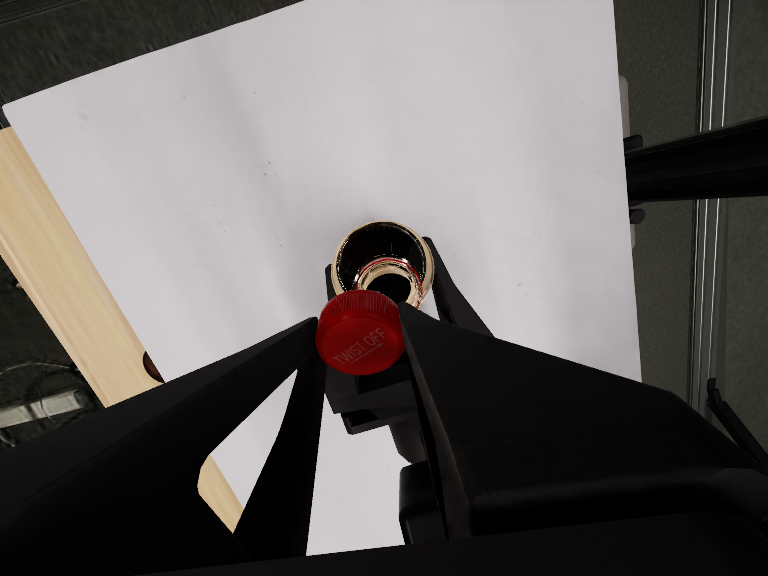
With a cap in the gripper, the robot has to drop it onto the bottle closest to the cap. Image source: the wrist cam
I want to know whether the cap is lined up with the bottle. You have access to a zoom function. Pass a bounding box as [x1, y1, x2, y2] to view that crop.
[270, 190, 460, 380]
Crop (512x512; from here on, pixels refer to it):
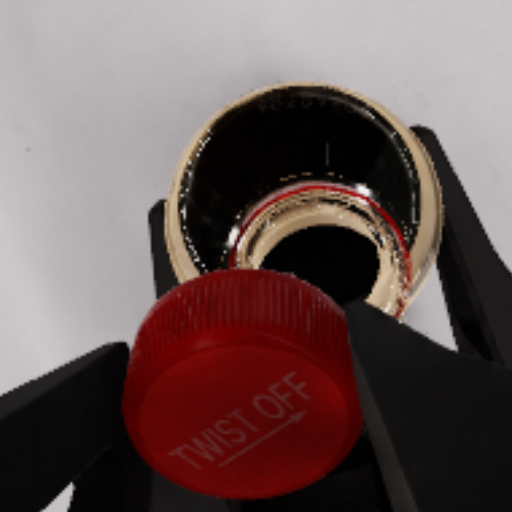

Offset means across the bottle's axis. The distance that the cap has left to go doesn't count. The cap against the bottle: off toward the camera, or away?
away

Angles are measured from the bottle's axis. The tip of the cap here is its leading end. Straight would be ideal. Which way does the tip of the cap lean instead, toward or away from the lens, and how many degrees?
Toward the lens, 19°

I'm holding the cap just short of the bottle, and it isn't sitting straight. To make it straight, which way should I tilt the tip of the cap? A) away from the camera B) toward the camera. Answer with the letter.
A

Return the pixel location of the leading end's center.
[246, 358]

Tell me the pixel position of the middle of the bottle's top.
[325, 296]

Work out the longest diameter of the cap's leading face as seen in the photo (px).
223

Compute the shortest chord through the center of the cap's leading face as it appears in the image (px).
170

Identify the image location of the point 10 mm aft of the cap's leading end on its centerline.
[245, 411]

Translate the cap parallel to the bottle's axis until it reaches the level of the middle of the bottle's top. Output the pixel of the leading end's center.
[248, 328]

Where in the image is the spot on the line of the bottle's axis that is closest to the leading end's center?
[332, 322]

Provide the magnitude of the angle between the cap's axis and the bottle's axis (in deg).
19
